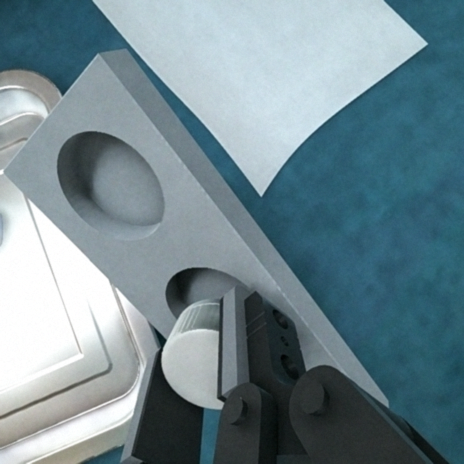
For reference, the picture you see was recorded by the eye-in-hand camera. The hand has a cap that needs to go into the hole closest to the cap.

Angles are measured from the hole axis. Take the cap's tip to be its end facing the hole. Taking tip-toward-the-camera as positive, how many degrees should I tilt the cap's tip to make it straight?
15 degrees
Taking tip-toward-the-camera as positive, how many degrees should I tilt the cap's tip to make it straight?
15 degrees
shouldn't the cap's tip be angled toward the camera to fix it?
yes
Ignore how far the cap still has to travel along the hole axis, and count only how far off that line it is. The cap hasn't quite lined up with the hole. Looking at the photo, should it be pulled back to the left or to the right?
It should be pulled back to the left.
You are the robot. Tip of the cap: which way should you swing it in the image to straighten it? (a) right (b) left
a
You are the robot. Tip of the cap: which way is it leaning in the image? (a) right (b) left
b
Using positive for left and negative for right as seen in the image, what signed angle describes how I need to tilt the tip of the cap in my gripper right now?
-2°
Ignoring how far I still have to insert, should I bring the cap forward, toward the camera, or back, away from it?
I should bring it forward.
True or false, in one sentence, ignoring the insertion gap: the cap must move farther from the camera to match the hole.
False, it must not move farther from the camera.
